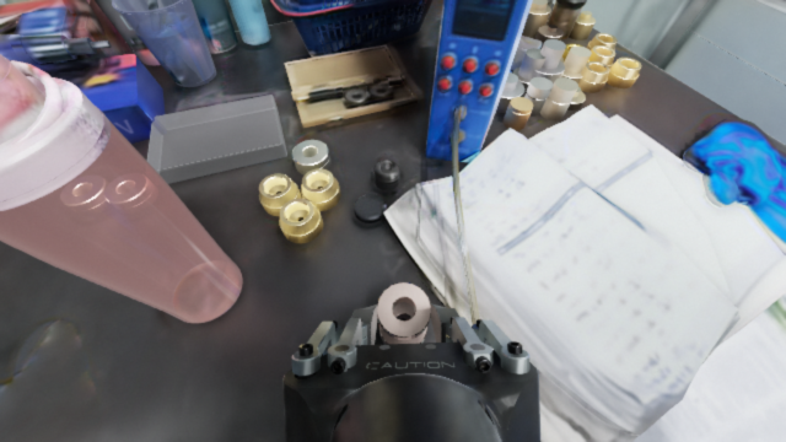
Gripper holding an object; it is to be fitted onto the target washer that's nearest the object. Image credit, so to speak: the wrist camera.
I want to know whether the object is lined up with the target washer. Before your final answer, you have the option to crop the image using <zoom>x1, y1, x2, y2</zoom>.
<zoom>350, 250, 480, 380</zoom>
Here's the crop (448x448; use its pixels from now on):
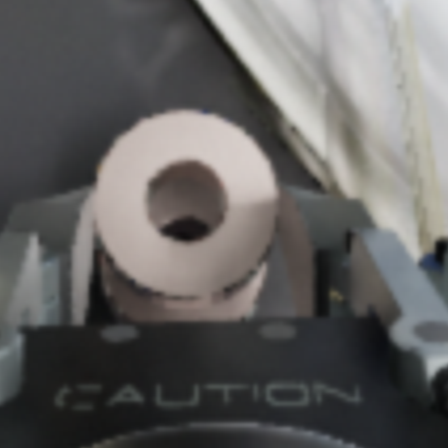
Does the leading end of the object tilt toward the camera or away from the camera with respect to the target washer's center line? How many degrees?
5° away
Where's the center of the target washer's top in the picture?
(183, 253)
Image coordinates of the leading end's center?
(185, 214)
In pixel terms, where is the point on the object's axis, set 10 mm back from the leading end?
(185, 204)
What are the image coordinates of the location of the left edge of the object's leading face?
(96, 202)
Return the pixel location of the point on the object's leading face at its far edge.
(195, 127)
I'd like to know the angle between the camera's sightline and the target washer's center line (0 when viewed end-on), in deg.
15
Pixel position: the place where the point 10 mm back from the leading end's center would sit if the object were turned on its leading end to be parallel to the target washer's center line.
(186, 200)
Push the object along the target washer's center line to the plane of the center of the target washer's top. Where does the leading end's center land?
(182, 239)
